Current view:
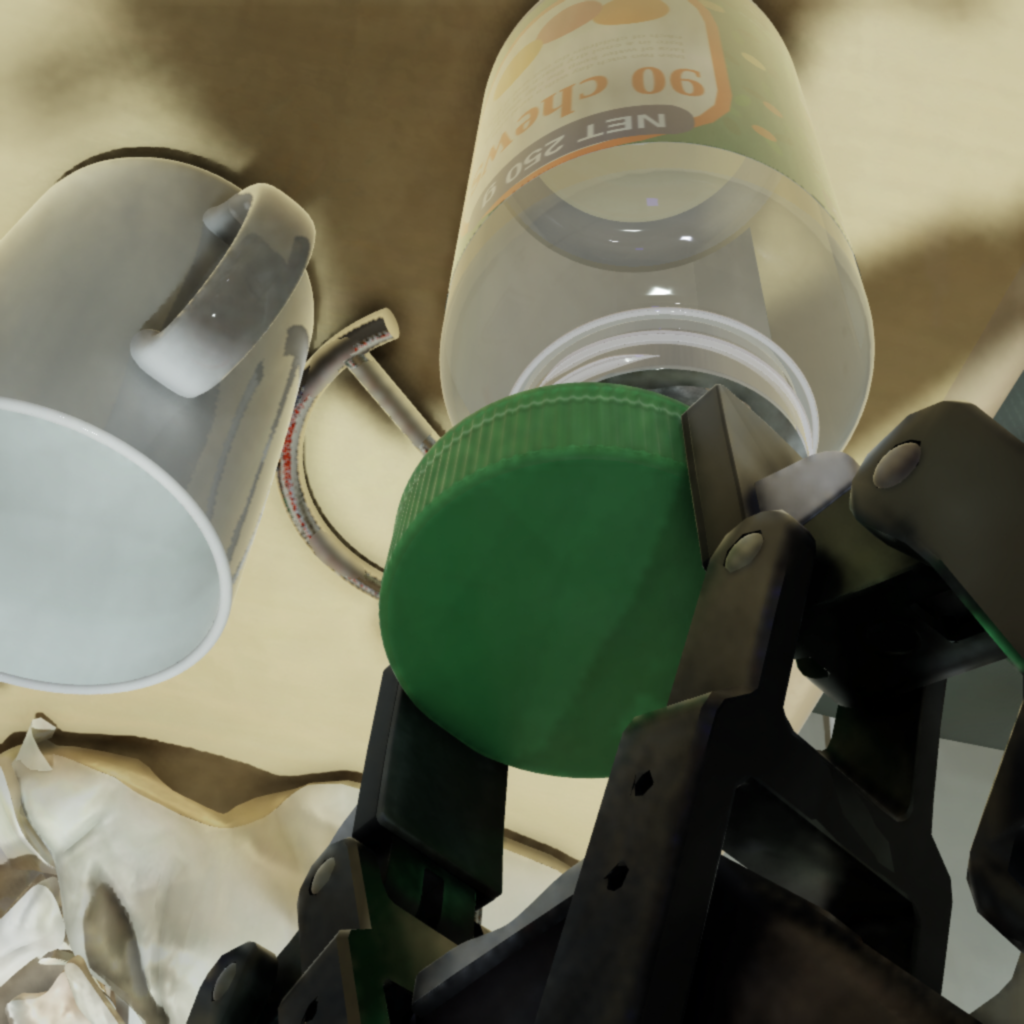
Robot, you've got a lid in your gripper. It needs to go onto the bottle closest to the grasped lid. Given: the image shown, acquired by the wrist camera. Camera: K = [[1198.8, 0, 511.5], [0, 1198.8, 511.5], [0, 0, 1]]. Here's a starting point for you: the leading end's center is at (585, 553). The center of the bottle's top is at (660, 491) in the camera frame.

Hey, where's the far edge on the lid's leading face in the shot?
(592, 699)
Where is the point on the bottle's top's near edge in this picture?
(660, 366)
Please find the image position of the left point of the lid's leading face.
(395, 559)
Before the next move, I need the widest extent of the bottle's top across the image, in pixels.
302
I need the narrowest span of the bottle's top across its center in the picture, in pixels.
229
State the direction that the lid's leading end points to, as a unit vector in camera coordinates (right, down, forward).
[0.05, -0.54, 0.84]
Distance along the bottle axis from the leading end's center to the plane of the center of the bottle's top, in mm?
17 mm
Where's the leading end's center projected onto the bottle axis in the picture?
(664, 563)
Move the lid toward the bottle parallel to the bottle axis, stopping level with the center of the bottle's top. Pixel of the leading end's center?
(586, 481)
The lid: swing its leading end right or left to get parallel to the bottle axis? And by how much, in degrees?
1° right
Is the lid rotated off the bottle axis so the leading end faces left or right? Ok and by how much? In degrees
1° left
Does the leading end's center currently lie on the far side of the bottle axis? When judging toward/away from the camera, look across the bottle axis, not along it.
no
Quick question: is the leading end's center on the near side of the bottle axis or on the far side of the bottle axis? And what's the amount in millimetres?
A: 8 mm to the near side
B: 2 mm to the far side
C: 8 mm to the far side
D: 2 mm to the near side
D
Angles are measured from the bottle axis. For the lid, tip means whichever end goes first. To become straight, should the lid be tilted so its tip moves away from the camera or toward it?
It should be tilted so its tip moves toward the camera.
